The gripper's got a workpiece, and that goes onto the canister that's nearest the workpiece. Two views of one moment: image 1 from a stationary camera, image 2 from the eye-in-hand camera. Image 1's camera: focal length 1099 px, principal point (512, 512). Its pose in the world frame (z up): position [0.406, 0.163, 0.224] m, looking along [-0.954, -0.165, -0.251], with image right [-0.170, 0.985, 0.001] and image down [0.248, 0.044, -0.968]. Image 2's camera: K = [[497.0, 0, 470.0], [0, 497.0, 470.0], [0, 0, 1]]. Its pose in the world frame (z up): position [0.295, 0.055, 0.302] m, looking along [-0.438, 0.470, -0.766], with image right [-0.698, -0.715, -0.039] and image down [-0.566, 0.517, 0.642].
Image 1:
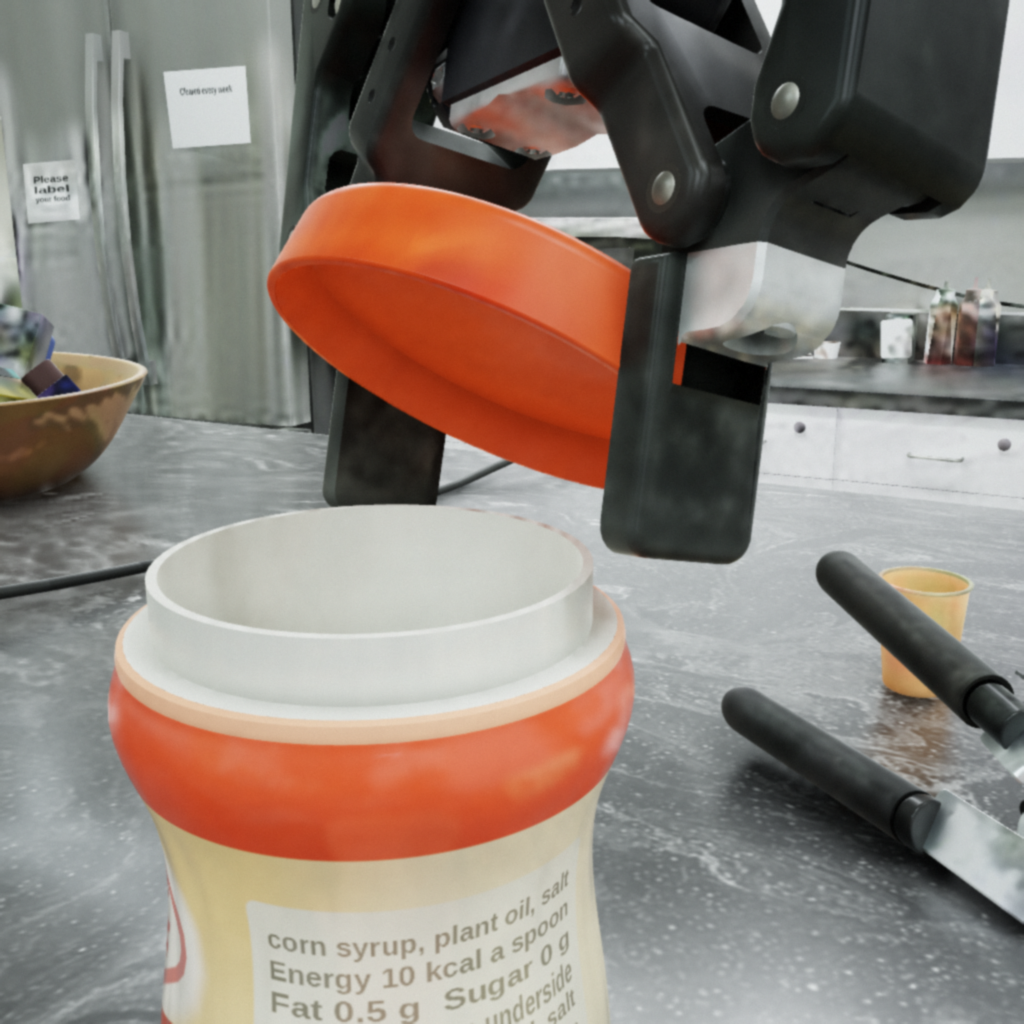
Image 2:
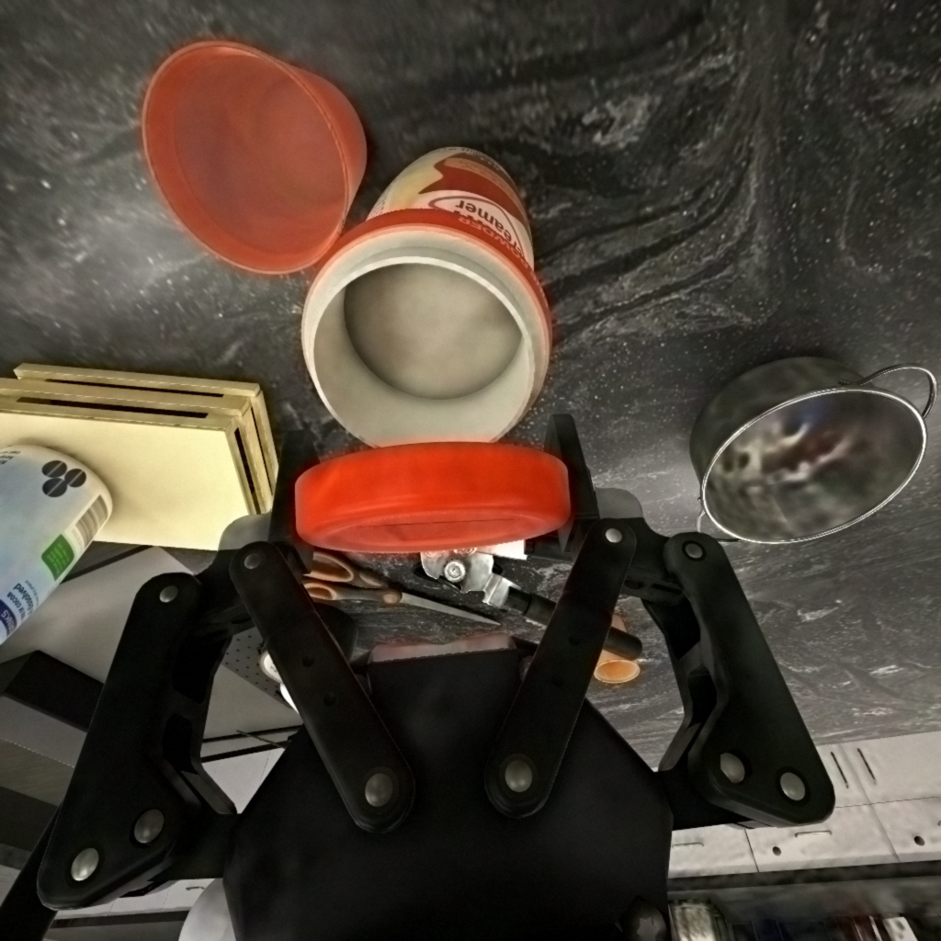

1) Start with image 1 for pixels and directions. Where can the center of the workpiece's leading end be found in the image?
(485, 393)
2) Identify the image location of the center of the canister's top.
(374, 557)
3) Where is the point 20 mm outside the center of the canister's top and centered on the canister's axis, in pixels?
(370, 422)
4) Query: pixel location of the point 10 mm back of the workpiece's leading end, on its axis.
(510, 338)
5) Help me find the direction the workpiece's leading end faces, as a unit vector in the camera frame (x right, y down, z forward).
[-0.39, 0.90, -0.19]
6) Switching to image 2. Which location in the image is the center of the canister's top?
(421, 373)
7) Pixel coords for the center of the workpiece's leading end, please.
(434, 485)
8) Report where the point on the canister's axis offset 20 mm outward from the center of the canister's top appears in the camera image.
(412, 412)
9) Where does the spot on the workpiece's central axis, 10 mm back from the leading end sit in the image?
(436, 520)
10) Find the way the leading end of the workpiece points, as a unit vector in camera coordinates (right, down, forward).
[-0.07, -0.96, 0.27]
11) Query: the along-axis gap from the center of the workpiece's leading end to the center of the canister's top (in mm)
22 mm
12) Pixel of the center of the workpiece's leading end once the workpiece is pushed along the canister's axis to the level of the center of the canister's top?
(441, 439)
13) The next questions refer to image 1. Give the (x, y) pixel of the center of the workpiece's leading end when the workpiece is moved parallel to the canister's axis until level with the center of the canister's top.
(486, 526)
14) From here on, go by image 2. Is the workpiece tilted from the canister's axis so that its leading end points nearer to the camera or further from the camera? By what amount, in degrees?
nearer, 33°
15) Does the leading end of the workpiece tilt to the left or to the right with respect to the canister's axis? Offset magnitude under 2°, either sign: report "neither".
left
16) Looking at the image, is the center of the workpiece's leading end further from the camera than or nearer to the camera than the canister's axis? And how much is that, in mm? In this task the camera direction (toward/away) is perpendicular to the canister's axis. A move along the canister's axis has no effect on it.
further, 22 mm
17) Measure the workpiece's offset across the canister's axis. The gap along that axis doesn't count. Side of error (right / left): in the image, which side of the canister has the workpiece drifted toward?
Right
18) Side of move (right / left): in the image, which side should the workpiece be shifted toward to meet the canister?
Left
